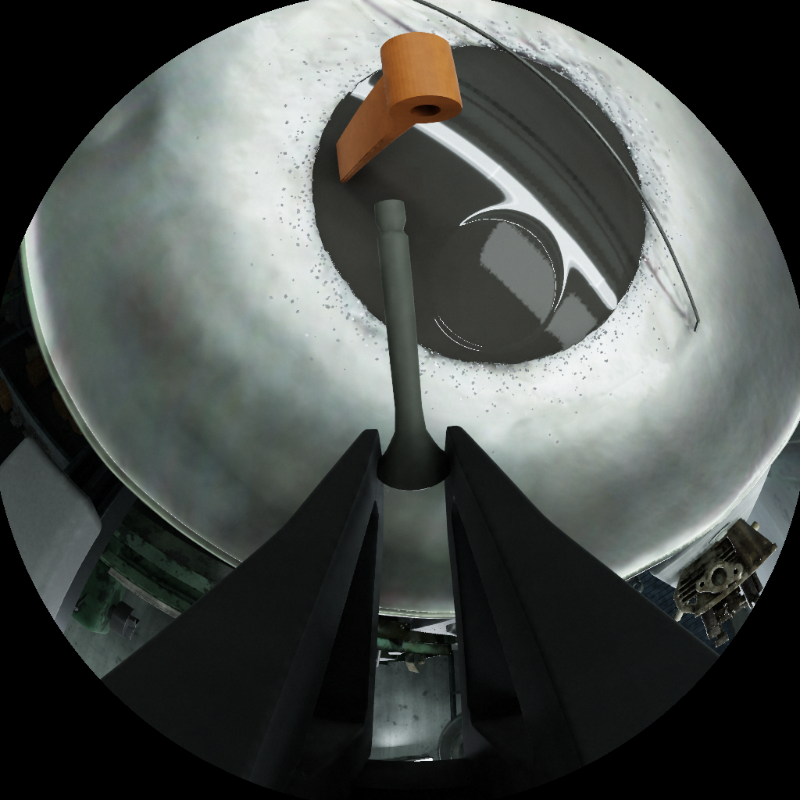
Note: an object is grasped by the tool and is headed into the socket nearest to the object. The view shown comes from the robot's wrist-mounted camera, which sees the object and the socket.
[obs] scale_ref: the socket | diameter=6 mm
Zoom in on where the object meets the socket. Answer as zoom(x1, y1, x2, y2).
zoom(160, 60, 550, 450)
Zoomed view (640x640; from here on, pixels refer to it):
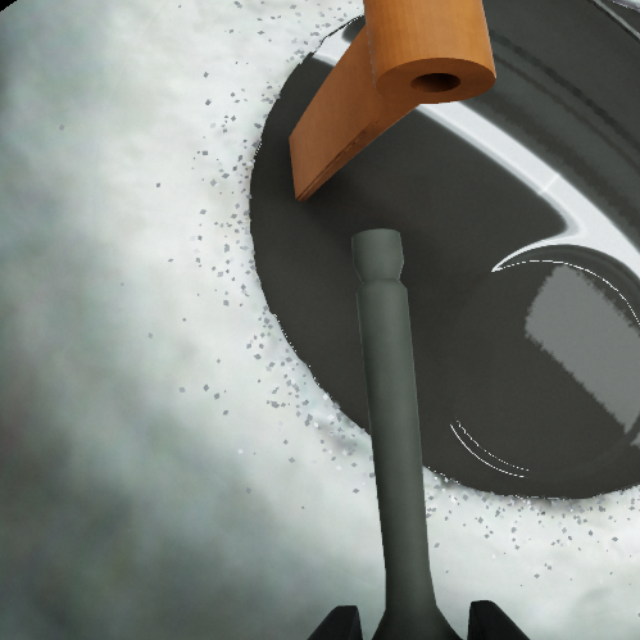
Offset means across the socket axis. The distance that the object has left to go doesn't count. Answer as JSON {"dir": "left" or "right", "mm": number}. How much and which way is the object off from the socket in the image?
{"dir": "left", "mm": 8.3}
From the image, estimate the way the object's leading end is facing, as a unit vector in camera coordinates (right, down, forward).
[-0.09, -0.92, -0.38]
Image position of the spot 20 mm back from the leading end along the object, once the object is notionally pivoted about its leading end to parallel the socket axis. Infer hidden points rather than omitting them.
x=395, y=421
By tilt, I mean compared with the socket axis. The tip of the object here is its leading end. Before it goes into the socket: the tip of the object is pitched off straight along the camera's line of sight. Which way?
Away from the lens
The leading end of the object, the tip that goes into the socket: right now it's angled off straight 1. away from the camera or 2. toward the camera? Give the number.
1
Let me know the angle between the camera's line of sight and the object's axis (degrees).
73
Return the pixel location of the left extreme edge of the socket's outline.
x=410, y=84
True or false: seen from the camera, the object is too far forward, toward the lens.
True
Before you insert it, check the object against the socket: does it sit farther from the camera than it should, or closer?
Closer
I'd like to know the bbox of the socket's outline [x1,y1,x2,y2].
[410, 73, 460, 92]
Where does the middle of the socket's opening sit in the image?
x=435, y=83
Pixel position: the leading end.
x=375, y=236
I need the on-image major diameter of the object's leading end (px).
50
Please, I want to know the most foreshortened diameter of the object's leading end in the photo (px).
14
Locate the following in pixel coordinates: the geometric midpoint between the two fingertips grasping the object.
x=414, y=635
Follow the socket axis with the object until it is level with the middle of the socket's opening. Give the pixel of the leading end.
x=354, y=54
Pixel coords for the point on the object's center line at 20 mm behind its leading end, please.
x=394, y=427
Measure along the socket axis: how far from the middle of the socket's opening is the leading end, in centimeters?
2.22 cm
